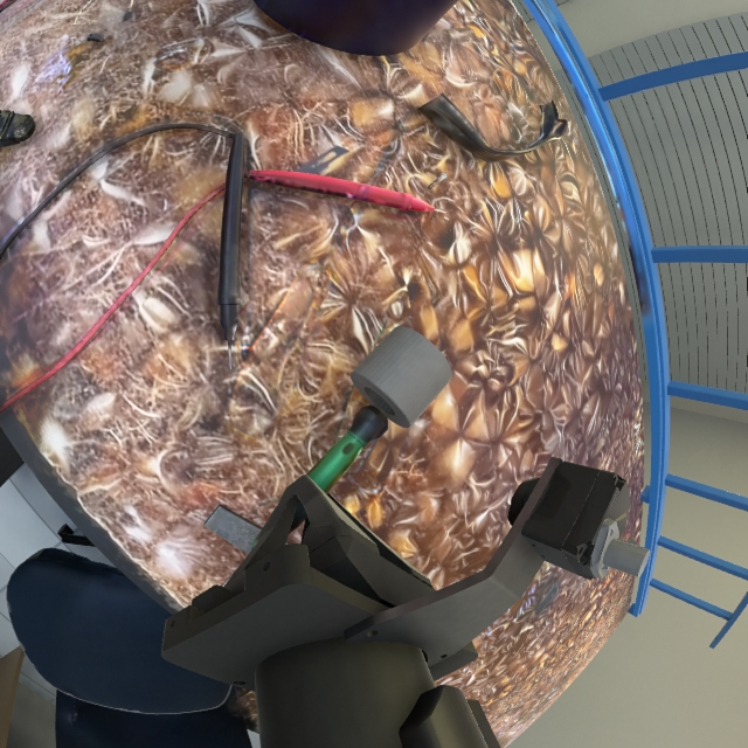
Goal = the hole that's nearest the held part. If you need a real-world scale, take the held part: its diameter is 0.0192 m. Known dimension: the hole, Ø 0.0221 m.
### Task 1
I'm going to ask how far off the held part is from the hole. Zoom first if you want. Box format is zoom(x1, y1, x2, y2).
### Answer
zoom(300, 340, 440, 480)
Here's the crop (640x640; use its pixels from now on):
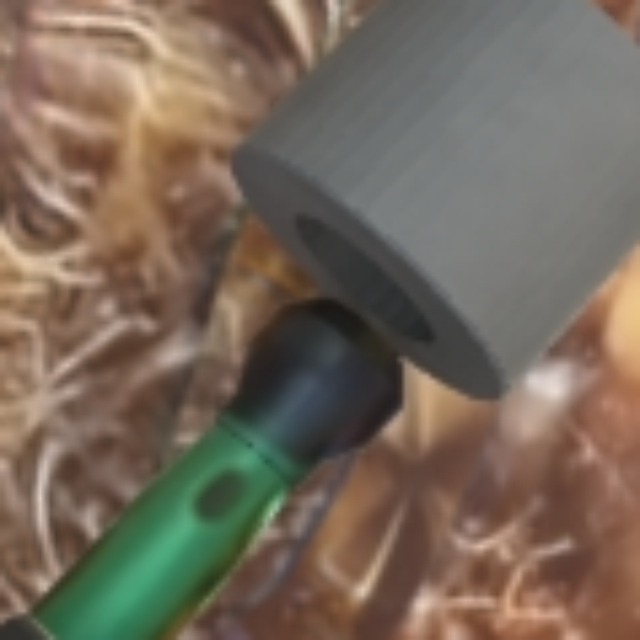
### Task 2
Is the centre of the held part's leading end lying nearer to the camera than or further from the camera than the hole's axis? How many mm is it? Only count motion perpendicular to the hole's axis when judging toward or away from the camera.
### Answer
Can't tell exactly from this view: probably between 6.0 mm nearer and 7.0 mm further. A closer look or another angle would help.
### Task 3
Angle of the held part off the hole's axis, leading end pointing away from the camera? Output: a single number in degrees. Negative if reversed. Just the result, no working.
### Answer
1
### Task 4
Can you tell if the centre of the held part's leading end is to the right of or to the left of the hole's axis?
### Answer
right
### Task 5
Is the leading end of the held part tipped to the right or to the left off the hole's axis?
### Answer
left
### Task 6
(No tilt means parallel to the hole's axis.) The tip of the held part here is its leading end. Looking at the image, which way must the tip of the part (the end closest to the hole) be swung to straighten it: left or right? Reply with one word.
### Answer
right
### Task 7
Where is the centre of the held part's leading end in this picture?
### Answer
(361, 333)
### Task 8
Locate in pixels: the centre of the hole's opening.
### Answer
(362, 279)
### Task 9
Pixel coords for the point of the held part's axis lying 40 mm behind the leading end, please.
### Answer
(137, 585)
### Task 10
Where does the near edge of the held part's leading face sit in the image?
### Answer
(371, 322)
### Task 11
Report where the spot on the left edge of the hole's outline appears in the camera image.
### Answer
(293, 216)
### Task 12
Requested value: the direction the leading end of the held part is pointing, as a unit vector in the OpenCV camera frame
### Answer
[0.64, -0.71, 0.28]
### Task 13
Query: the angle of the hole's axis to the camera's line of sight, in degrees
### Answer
78°
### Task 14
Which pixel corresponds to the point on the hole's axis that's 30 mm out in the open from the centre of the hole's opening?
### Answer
(188, 465)
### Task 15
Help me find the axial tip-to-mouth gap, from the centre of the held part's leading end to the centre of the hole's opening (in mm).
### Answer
4.3 mm
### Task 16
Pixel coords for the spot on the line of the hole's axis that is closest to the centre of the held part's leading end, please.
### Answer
(338, 305)
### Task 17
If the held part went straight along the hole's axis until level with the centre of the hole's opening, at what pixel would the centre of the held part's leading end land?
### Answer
(385, 307)
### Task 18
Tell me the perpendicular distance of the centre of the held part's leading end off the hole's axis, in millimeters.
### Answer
5.1 mm
